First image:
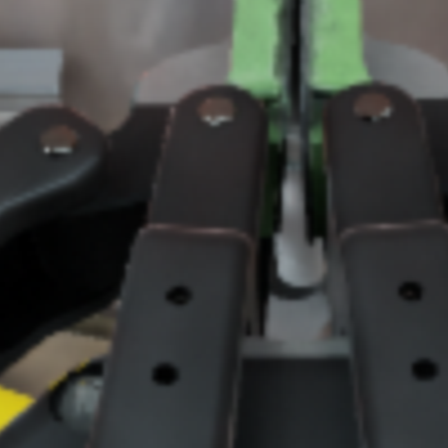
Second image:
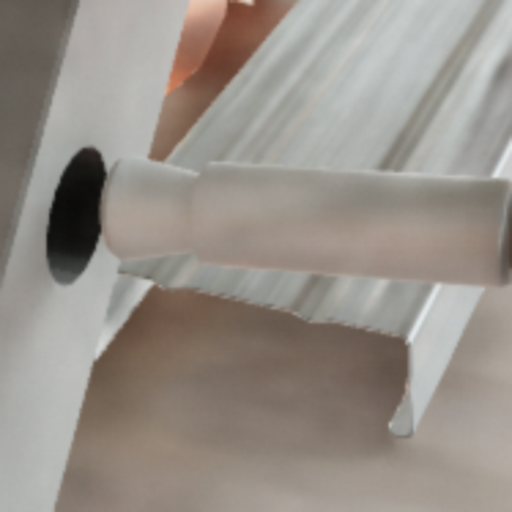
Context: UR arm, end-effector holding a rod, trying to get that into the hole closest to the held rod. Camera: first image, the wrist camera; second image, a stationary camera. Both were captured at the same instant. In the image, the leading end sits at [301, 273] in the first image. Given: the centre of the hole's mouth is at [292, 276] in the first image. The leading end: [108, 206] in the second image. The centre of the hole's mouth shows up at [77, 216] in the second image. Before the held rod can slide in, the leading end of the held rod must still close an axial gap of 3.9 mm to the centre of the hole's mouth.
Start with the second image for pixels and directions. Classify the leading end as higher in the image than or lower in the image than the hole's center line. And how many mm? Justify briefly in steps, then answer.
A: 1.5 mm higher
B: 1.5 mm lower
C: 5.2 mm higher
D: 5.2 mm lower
Leading end at [108, 206], hole at [77, 216]
Gap along the axis ≈ 3.9 mm
Pushed straight in, it lands at [70, 198]
Its miss has a component of 15.7 px toward the top of the picture
Scale that way ≈ 10.5 px/mm
Offset = 15.7 / 10.5 = 1.5 mm
So: A

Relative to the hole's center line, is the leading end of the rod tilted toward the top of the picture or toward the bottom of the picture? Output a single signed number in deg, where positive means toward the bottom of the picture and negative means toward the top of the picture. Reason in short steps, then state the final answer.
Leading end at [108, 206]
20 mm back along its center line: [314, 220]
If it were straight, that would be at [310, 249]
The difference has a component of 29.1 px toward the top of the picture
At about 11.09 px/mm, that's 29.1 / 11.09 = 2.6 mm
Its rear end leans asin(2.6 / 20) = 7° that way, so its leading end points toward the bottom of the picture
So: 7

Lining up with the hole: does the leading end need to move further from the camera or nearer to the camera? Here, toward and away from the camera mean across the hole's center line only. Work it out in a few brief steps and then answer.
The second image: leading end at [108, 206], hole at [77, 216]
The first image: leading end at [301, 273], hole at [292, 276]
Let g be the gap along the axis, d the offset away from the second image's camera, and s the offset downward in the second image
s ≈ -1.5 mm
In the second image it looks 2.6 mm out along the axis: 0.92 g + 0.38 d = 2.6
In the first image it looks 2.0 mm across the axis (right is positive): -0.92 d + 0.39 s = 2.0
Solving: g = 4.0 mm, d = -2.8 mm
So: further
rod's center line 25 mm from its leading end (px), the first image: [300, 196]
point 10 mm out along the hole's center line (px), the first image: [294, 244]
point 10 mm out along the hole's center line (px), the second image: [174, 237]
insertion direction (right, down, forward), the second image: [-0.92, -0.21, 0.32]
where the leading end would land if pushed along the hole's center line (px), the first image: [301, 285]

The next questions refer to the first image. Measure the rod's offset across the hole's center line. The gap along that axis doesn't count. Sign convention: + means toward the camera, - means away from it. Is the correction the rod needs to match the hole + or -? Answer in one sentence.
The correction is -.

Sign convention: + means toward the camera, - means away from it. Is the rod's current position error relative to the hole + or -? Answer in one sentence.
The error is +.
